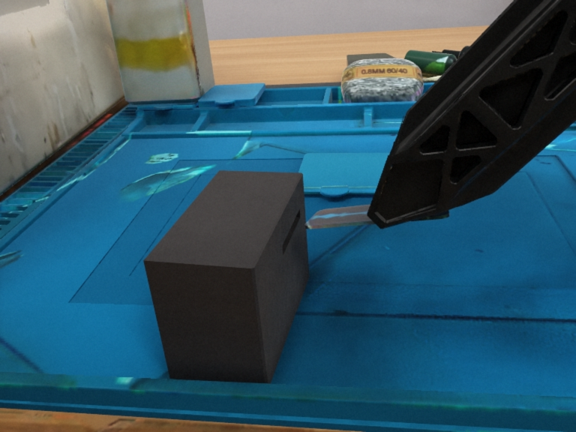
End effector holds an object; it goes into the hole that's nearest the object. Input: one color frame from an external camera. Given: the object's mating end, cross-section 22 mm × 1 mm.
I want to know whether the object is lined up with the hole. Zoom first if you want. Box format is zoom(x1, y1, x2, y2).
zoom(260, 160, 400, 300)
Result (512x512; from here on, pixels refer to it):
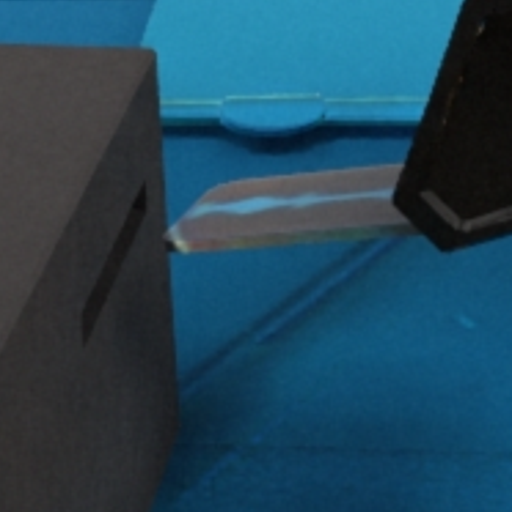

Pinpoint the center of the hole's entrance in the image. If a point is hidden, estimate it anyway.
(115, 259)

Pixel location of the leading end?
(185, 216)

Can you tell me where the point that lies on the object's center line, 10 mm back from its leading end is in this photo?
(302, 206)

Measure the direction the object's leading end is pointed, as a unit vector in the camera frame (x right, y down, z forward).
[-0.94, 0.09, 0.33]

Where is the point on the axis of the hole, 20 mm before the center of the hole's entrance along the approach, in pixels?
(349, 272)

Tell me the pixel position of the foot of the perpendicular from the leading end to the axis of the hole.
(192, 263)

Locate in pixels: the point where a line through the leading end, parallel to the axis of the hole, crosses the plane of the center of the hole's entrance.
(107, 212)

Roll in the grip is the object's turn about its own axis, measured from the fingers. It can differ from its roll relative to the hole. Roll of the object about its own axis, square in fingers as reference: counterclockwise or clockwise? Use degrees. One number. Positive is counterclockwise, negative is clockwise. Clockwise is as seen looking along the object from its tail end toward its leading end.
0.7

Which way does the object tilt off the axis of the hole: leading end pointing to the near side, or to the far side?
Far side

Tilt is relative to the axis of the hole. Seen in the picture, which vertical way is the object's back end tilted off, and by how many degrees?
Up, 7.5°

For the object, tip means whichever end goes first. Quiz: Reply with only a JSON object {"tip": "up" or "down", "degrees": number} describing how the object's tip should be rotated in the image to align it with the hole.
{"tip": "up", "degrees": 7.5}

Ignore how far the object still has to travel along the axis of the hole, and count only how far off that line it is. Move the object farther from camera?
Yes

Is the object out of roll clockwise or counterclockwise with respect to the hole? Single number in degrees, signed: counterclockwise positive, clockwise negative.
-13.5

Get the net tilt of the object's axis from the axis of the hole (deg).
9.6
